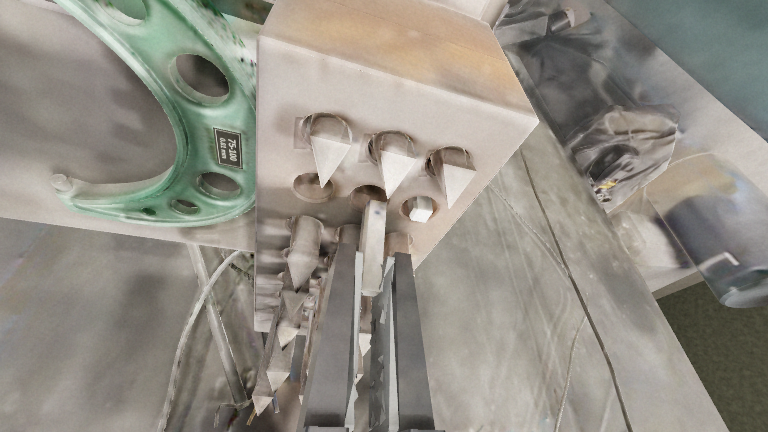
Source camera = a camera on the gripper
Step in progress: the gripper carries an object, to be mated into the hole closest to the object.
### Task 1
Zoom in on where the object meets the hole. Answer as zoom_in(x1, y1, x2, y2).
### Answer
zoom_in(290, 150, 430, 290)
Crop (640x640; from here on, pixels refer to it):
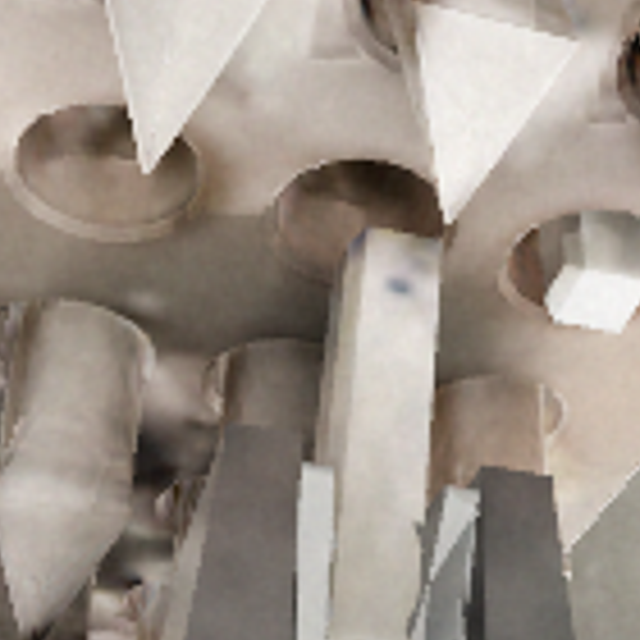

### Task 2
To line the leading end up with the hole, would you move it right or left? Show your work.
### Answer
Leading end at (385, 252), hole at (359, 225)
Gap along the axis ≈ 2.3 mm
Pushed straight in, it lands at (386, 226)
Its miss has a component of 26.3 px right
Scale that way ≈ 14.84 px/mm
Offset = 26.3 / 14.84 = 1.8 mm
Final answer: left

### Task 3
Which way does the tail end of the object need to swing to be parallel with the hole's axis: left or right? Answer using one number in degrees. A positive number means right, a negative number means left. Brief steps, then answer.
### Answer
Leading end at (385, 252)
20 mm back along its center line: (360, 542)
If it were straight, that would be at (383, 519)
The difference has a component of 22.7 px left
At about 16.93 px/mm, that's 22.7 / 16.93 = 1.3 mm
Its tail end leans asin(1.3 / 20) = 4° that way, so its leading end points right
Final answer: +4

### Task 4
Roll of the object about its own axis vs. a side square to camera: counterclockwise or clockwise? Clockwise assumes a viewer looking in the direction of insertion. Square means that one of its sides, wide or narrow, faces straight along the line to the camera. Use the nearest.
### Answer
clockwise

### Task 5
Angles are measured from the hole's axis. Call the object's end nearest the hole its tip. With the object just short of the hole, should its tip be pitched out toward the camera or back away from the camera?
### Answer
Back away from the camera

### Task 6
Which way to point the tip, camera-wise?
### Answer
Away from the camera.
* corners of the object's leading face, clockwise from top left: (353, 222), (442, 241), (416, 281), (331, 264)
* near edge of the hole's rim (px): (360, 164)
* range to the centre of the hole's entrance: 9.8 cm
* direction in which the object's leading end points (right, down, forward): [0.06, -0.89, 0.46]
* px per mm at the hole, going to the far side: 9.6
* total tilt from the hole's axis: 11 deg
